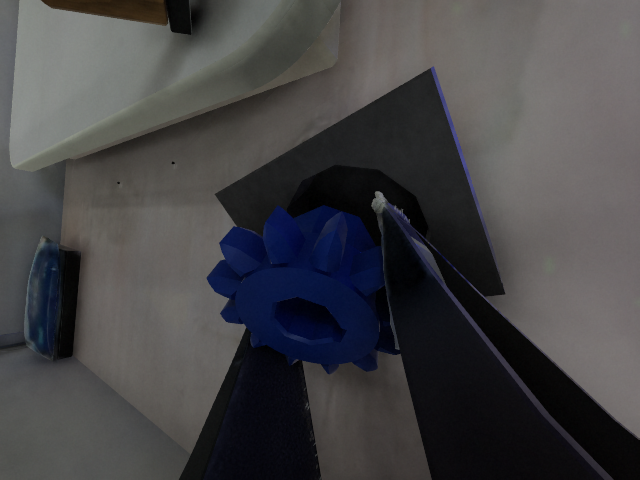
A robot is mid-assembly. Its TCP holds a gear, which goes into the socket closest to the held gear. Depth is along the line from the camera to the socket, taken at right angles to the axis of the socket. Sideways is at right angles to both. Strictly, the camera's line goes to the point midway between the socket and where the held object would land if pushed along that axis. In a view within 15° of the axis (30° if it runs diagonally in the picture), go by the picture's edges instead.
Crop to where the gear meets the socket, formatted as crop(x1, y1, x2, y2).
crop(120, 80, 450, 410)
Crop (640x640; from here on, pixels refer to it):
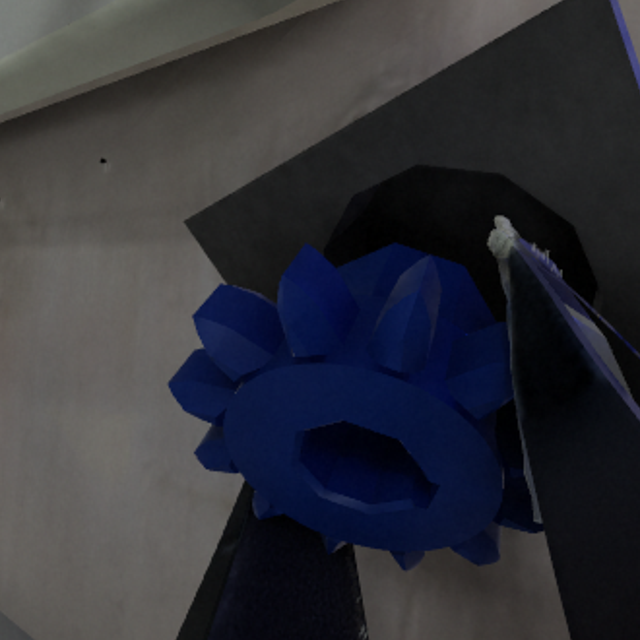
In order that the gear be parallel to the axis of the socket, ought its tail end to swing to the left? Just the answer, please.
yes
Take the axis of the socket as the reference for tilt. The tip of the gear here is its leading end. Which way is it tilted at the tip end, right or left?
left
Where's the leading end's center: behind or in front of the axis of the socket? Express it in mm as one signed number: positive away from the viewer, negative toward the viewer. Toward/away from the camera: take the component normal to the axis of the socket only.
3.6
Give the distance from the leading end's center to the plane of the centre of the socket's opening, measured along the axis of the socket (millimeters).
4.1
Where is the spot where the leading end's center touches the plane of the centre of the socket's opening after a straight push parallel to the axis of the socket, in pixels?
(415, 305)
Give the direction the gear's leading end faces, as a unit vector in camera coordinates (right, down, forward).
[0.23, -0.59, 0.78]
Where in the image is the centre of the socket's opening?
(449, 304)
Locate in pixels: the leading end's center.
(407, 318)
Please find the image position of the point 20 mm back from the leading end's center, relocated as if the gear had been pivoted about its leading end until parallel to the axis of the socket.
(358, 399)
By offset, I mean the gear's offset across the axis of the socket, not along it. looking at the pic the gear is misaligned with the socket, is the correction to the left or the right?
to the right
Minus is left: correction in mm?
4.8 mm
